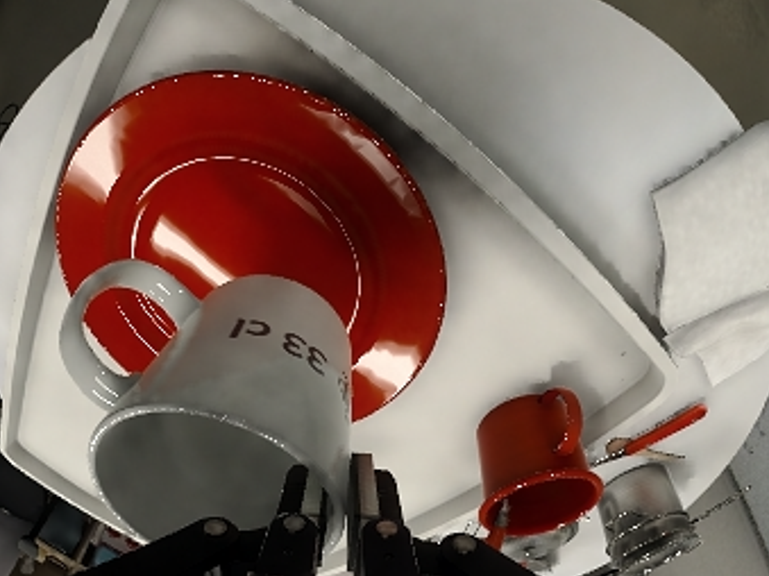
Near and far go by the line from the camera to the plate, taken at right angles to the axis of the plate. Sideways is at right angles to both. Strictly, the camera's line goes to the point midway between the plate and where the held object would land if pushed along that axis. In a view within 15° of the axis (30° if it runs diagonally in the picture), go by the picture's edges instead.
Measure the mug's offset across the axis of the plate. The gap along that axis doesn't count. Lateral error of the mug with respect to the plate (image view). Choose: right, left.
Right

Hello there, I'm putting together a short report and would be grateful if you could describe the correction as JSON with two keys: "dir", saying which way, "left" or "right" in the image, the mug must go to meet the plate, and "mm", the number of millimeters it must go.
{"dir": "left", "mm": 41}

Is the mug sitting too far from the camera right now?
No

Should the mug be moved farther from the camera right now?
Yes

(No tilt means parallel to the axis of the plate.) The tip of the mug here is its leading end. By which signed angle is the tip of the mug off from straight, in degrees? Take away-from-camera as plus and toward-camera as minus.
+11°

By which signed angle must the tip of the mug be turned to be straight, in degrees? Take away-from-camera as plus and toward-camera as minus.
-11°
